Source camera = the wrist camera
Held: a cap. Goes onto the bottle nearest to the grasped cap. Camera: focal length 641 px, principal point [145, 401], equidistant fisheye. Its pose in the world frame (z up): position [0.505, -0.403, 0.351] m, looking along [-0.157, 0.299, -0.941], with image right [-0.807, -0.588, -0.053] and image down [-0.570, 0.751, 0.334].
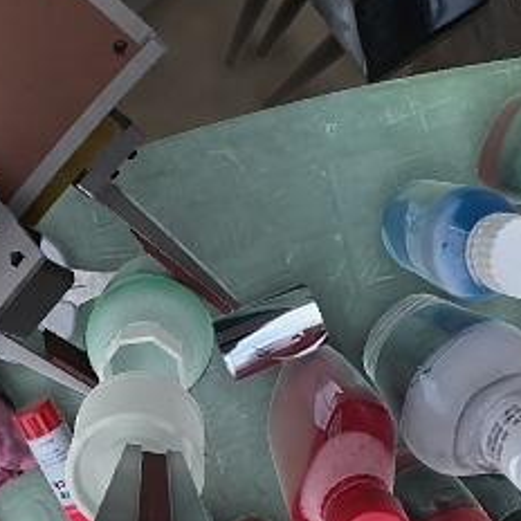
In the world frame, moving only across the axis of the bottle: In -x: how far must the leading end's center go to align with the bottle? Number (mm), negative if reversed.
-3.5
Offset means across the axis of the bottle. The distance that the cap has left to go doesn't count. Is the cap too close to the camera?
No.
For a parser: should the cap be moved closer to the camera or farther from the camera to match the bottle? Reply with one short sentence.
It should be moved closer to the camera.
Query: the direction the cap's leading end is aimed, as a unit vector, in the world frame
[0.02, 0.00, -1.00]
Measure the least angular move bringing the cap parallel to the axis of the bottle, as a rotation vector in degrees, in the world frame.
[0, 1, 0]
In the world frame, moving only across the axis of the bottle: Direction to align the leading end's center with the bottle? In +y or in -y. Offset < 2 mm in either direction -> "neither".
-y
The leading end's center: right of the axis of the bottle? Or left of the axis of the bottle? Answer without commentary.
right
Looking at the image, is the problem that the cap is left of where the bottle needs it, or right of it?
It's right of it.
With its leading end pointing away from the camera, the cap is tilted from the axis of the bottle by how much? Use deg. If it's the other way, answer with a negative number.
-1
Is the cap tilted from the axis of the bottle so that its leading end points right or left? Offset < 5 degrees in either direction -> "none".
none
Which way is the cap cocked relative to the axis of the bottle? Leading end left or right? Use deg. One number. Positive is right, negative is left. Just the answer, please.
-1
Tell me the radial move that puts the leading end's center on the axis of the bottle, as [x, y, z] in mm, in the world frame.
[3.5, -2.6, 0.0]
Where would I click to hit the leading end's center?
[140, 429]
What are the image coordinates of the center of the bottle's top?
[141, 378]
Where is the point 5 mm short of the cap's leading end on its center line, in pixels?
[139, 437]
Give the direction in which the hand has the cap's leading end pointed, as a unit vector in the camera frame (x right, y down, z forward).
[0.04, -0.35, 0.94]
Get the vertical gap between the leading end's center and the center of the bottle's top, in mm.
28.3
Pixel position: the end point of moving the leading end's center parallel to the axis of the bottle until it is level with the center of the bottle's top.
[146, 392]
